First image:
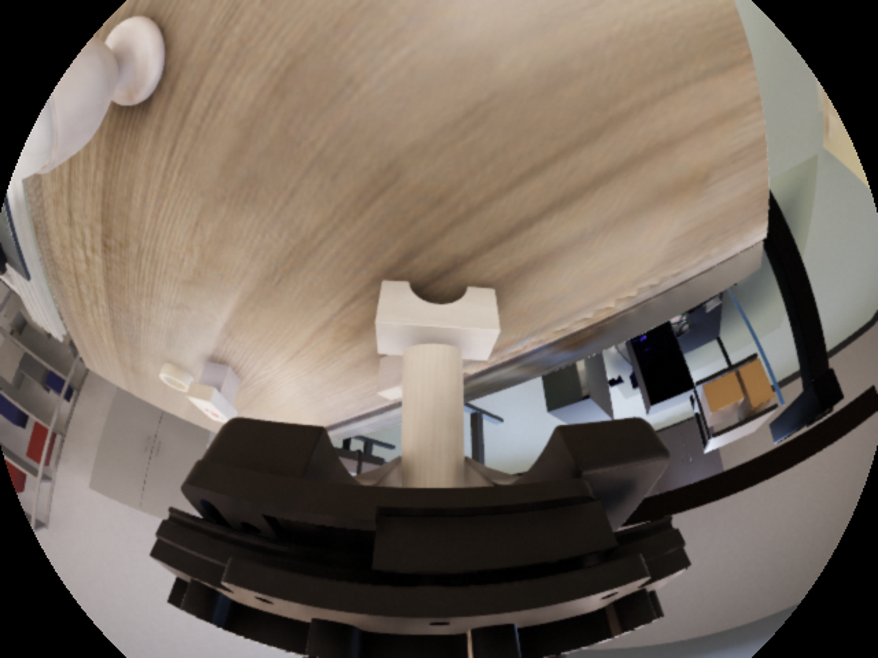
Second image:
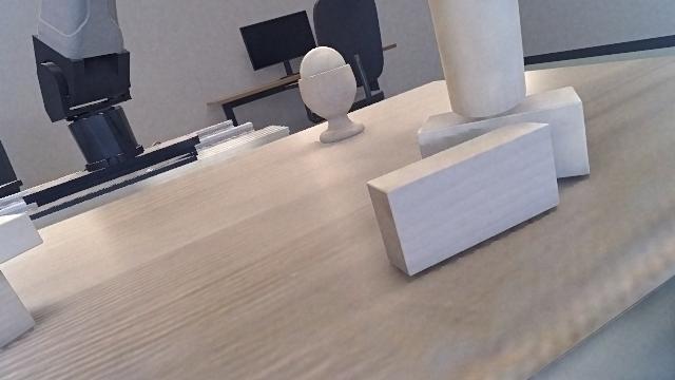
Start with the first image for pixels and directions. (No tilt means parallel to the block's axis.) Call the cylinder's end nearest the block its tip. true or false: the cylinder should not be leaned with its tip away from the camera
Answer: false
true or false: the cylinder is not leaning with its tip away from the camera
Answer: true
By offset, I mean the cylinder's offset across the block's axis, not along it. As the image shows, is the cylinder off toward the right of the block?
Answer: No
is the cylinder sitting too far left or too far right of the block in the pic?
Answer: too far left
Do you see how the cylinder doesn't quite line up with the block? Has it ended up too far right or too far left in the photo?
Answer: It's ended up too far left.
